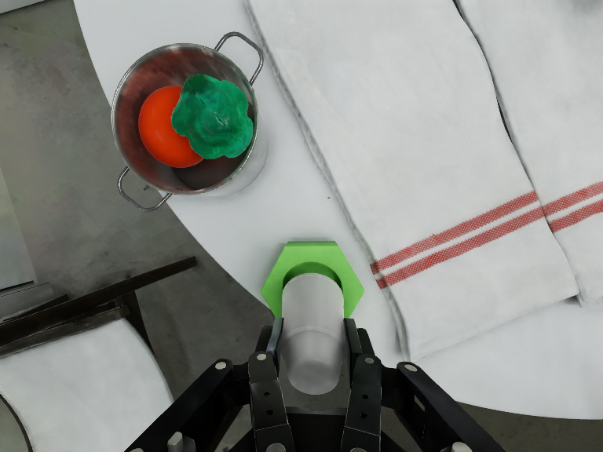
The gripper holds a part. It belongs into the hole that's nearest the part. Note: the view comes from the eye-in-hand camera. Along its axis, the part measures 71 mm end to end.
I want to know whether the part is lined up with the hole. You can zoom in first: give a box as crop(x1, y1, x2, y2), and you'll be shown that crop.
crop(230, 230, 400, 400)
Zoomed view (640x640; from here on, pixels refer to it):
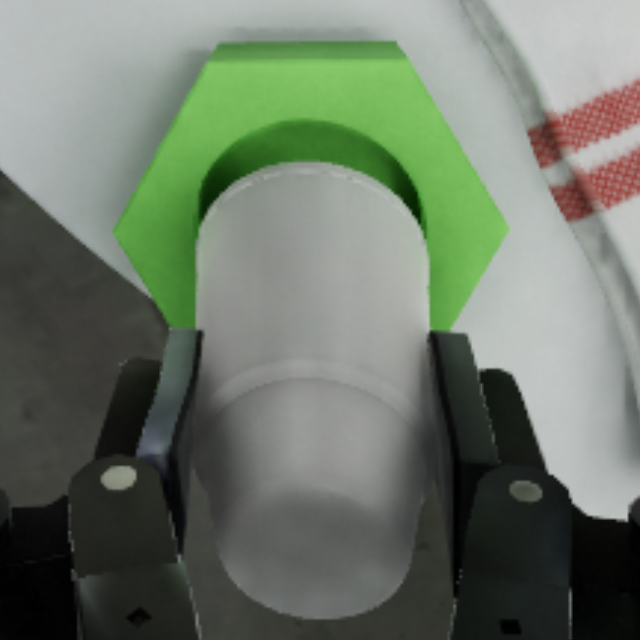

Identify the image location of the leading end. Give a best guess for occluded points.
(311, 260)

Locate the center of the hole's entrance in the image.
(310, 231)

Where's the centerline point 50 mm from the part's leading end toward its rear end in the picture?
(314, 438)

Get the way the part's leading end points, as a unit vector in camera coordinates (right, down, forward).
[0.03, -0.32, 0.95]

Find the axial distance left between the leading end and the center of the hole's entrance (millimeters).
7 mm

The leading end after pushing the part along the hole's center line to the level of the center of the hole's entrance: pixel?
(311, 249)

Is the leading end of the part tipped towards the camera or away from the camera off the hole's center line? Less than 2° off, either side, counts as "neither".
towards

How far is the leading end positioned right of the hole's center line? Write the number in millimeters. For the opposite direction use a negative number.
0

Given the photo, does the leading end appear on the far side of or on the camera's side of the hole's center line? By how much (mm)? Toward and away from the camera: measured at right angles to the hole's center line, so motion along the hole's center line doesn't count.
far side, 4 mm

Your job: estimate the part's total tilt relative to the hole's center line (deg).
15°

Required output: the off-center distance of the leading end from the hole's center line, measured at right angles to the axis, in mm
4 mm
